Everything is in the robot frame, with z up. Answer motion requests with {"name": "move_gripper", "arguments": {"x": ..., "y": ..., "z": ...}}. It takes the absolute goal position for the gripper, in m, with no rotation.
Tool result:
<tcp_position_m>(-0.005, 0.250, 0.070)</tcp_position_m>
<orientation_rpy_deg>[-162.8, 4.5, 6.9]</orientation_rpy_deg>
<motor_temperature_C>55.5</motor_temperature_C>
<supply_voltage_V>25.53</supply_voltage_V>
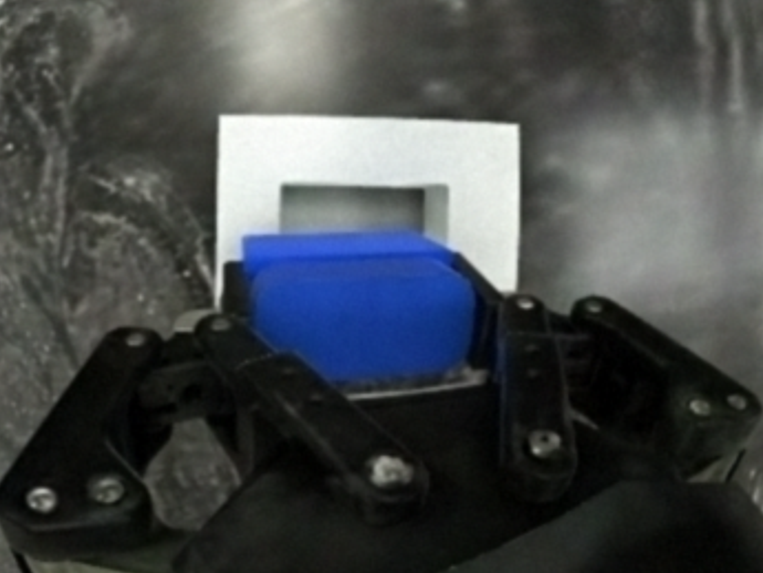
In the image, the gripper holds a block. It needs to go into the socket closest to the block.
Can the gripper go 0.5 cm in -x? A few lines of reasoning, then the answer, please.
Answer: Now at (-0.005, 0.250, 0.070)
Move by (-0.005, 0.000, 0.000)
x: -0.005 - 0.005 = -0.010
y: 0.250 + 0.000 = 0.250
z: 0.070 + 0.000 = 0.070
So: {"name": "move_gripper", "arguments": {"x": -0.010, "y": 0.250, "z": 0.070}}
